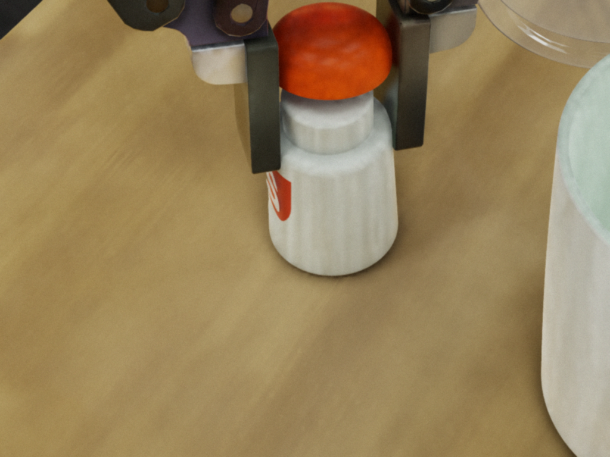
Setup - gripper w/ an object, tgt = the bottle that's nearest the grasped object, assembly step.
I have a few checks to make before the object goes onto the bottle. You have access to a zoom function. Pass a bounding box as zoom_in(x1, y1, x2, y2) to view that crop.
zoom_in(240, 0, 420, 180)
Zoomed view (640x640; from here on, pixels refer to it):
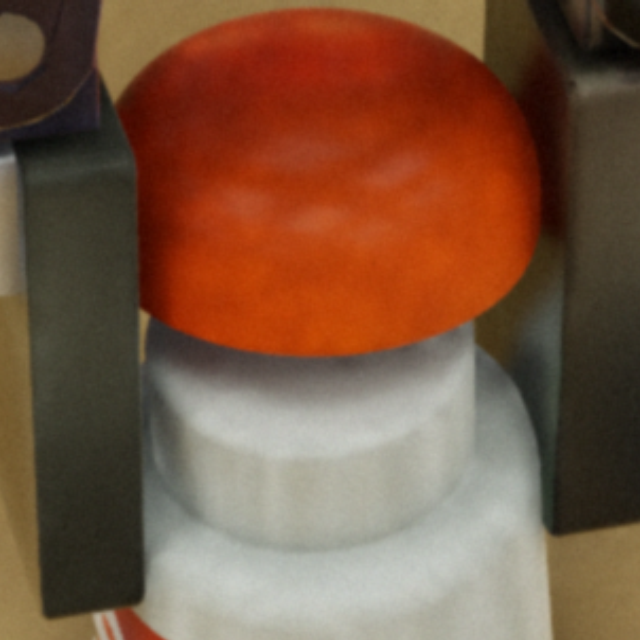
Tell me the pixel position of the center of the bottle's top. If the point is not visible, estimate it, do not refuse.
(308, 331)
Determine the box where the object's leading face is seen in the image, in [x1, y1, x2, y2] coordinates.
[90, 106, 539, 362]
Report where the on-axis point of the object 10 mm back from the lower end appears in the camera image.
(314, 100)
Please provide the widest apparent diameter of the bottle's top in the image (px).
326
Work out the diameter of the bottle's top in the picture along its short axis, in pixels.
232
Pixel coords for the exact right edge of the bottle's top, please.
(475, 322)
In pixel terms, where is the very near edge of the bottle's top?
(314, 453)
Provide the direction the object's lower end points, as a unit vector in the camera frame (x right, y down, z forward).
[0.01, 0.74, 0.67]
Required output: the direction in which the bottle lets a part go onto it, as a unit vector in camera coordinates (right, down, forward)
[0.05, 0.62, 0.78]
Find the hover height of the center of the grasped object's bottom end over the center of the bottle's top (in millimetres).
4.6
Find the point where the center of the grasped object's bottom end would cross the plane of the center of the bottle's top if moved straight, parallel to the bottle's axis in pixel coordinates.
(317, 279)
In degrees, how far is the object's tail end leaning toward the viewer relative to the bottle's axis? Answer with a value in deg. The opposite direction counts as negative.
-9.4
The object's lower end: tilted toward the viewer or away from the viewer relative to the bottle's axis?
toward
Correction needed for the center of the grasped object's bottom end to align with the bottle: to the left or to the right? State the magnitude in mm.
0.8 mm left
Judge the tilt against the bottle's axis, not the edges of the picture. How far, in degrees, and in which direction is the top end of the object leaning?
2.2° to the right
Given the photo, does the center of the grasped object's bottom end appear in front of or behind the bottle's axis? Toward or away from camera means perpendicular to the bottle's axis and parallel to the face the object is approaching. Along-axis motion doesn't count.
behind
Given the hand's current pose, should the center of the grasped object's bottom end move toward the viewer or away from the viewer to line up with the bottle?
toward
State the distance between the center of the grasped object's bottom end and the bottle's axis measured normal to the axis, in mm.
4.9
